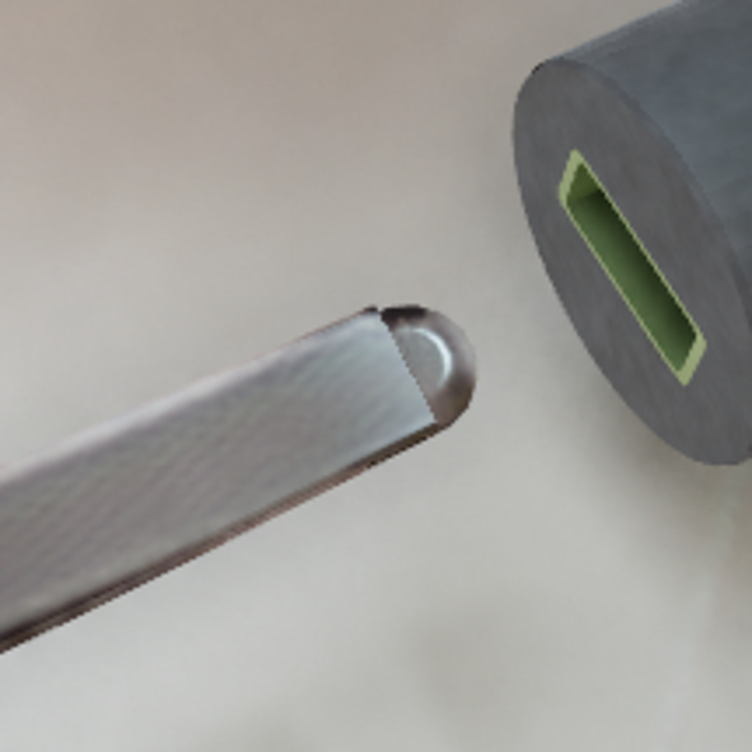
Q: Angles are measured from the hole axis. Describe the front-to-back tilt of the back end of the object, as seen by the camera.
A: Leaning away from the camera
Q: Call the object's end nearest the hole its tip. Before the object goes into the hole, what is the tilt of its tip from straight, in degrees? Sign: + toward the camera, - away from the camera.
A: +8°
